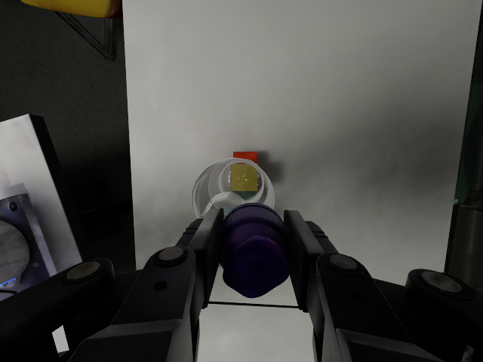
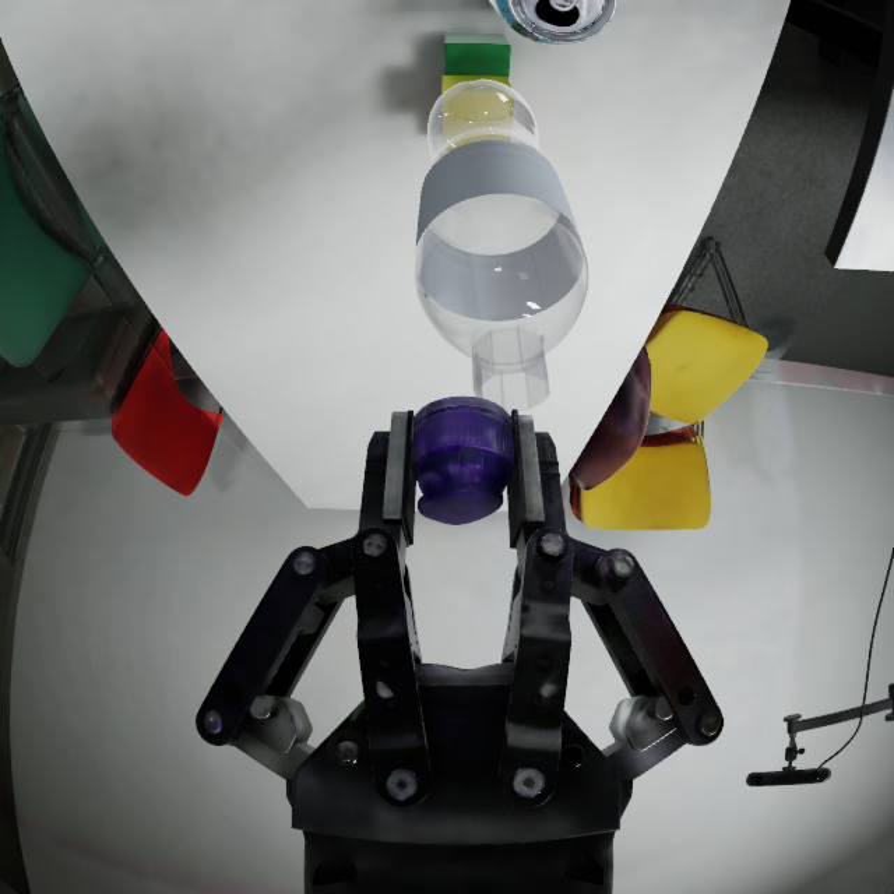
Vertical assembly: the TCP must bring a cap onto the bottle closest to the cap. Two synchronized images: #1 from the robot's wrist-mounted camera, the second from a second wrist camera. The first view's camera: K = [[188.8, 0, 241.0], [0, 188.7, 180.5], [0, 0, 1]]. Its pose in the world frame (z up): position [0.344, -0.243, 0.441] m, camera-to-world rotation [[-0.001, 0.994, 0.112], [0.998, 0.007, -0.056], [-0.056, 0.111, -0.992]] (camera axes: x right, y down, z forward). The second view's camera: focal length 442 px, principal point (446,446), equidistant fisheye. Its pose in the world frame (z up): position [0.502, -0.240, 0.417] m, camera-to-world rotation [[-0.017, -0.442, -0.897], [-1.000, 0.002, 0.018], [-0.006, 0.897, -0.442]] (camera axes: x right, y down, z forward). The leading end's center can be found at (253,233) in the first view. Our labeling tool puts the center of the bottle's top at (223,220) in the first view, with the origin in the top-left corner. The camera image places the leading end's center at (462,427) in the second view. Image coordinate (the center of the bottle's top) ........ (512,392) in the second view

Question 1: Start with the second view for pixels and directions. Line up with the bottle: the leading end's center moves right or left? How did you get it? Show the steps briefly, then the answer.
Leading end at (462,427), bottle at (512,392)
Gap along the axis ≈ 14.0 mm
Pushed straight on, it lands at (461,390)
Its miss has a component of 50.7 px left
Scale that way ≈ 3.0 px/mm
Offset = 50.7 / 3.0 = 16.9 mm
Answer: right

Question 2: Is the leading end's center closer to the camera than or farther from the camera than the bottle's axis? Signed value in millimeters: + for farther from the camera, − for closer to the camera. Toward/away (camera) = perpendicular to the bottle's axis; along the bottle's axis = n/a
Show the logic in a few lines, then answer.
The second view: leading end at (462,427), bottle at (512,392)
The first view: leading end at (253,233), bottle at (223,220)
Let g be the gap along the axis, d the offset away from the second view's camera, and s the offset to the right in the second view
s ≈ -16.9 mm
In the second view it looks 9.5 mm out along the axis: 0.84 g + 0.54 d + 0.04 s = 9.5
In the first view it looks -0.7 mm out along the axis: 0.34 g - 0.81 d + 0.47 s = -0.7
Solving: g = 14.1 mm, d = -3.0 mm
Answer: -3.0

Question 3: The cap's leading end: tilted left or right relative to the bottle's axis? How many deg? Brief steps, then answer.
Leading end at (462,427)
20 mm back along its center line: (462,483)
If it were straight, that would be at (462,486)
The difference has a component of 0.2 px right
At about 3.39 px/mm, that's 0.2 / 3.39 = 0.1 mm
Its tail end leans asin(0.1 / 20) = 0° that way
Answer: 0°

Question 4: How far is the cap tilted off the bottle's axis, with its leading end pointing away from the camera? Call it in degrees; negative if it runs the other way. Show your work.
Leading end at (462,427)
20 mm back along its center line: (462,483)
If it were straight, that would be at (462,486)
The difference has a component of 2.6 px closer to the camera
At about 1.25 px/mm, that's 2.6 / 1.25 = 2.1 mm
Its tail end leans asin(2.1 / 20) = 6° that way, so its leading end points farther from the camera
Answer: 6

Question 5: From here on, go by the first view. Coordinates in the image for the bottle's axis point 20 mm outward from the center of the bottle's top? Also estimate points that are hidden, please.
(216,233)

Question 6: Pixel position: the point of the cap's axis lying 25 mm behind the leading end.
(253,265)

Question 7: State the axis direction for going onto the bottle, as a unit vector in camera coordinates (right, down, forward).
[0.06, -0.11, 0.99]

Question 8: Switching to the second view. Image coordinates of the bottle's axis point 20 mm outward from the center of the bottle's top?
(516,446)

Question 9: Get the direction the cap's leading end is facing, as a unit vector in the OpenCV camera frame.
[0.01, -0.85, 0.53]

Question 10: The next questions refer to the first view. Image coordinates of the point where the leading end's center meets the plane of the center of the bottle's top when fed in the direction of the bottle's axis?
(253,223)

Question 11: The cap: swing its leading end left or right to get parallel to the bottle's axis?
right

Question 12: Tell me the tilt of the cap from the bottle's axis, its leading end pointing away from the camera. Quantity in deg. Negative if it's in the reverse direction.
-6

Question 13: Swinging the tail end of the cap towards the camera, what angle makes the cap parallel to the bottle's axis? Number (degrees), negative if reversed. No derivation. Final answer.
6
